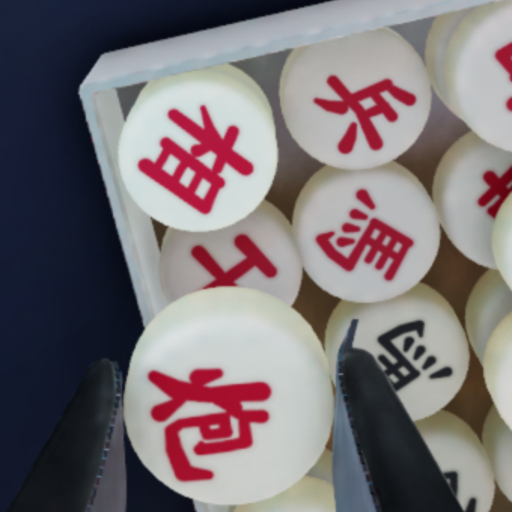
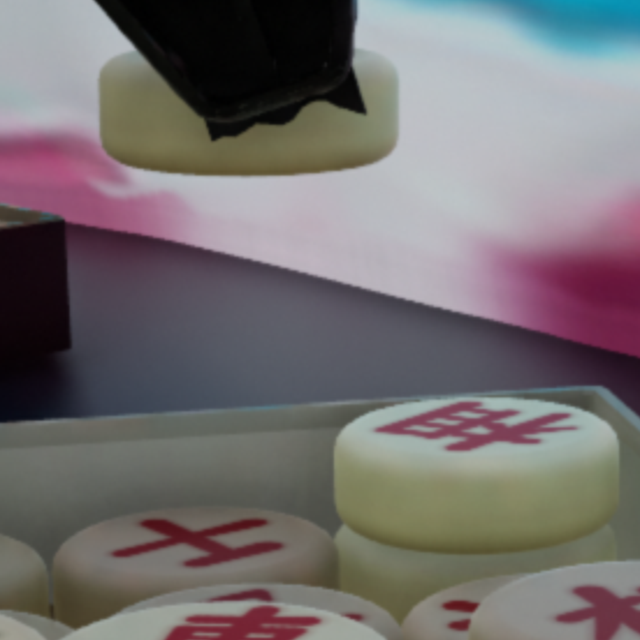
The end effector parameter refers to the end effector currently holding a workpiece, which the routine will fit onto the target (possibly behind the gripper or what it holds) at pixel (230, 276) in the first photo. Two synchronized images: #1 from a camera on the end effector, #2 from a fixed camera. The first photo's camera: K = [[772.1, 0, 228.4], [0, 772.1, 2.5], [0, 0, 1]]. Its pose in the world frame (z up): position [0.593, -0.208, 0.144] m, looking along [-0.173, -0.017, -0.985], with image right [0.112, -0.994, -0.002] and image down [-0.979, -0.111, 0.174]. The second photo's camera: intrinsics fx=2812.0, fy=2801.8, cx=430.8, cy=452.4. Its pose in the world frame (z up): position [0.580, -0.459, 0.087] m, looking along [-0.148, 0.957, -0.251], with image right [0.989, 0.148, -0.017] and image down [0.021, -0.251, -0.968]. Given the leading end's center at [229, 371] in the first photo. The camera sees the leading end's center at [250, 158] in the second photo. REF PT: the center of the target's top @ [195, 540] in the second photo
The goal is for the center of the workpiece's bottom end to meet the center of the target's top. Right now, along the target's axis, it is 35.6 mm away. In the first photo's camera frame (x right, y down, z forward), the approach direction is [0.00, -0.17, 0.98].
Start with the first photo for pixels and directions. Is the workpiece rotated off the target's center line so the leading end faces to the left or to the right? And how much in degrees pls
0.3 degrees right
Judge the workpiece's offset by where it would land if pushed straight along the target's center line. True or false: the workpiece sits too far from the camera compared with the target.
False
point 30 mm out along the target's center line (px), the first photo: [230, 385]
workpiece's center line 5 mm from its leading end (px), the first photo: [228, 396]
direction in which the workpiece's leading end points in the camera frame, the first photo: [0.01, -0.16, 0.99]
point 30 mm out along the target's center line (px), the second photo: [183, 220]
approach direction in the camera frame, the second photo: [0.02, 0.97, 0.25]
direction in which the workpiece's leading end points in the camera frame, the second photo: [0.00, 0.97, 0.25]
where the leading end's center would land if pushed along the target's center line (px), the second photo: [262, 539]
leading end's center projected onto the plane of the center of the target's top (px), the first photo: [229, 244]
